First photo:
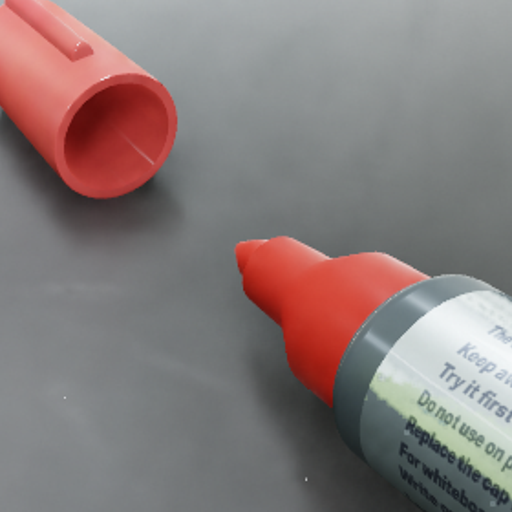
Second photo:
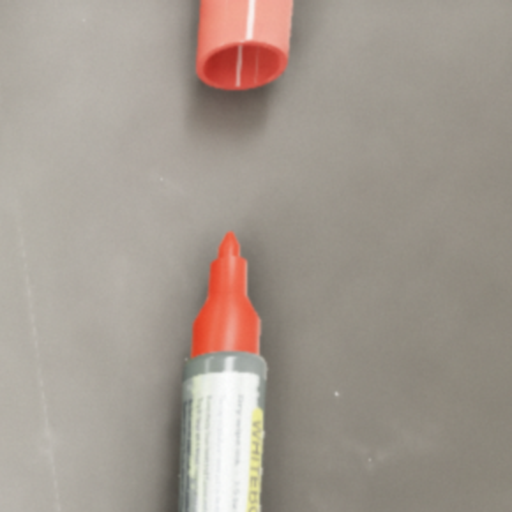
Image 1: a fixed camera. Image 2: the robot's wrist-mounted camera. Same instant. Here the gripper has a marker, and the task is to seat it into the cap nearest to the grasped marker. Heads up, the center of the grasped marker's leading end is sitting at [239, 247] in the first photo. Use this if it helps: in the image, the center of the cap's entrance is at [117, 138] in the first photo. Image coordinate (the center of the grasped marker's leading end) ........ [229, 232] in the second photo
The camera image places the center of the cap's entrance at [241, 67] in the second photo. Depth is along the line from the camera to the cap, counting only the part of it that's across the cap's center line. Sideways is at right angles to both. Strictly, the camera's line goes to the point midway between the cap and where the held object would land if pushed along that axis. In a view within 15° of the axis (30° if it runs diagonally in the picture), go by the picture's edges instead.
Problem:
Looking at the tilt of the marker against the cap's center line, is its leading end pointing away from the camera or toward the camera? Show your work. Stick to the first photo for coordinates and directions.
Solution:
If it were straight, the marker would be seen about 47° from end-on
It's seen about 42° from end-on
Its rear end leans 47 - 42 = 5° toward the camera, so its leading end points away from the camera
=> away
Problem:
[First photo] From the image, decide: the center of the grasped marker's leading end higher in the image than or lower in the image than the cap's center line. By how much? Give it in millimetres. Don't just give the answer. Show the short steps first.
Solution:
Leading end at [239, 247], cap at [117, 138]
Gap along the axis ≈ 29.4 mm
Pushed straight in, it lands at [119, 134]
Its miss has a component of 3.9 px up in the image
Scale that way ≈ 7.75 px/mm
Offset = 3.9 / 7.75 = 0.5 mm
=> higher, 0.5 mm
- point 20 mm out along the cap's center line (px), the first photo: [193, 210]
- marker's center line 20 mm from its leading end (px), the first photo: [362, 331]
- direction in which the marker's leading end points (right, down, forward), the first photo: [-0.39, -0.40, 0.83]
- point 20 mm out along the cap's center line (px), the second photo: [232, 181]
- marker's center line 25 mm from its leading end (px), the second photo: [224, 356]
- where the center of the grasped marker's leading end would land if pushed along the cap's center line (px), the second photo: [242, 65]
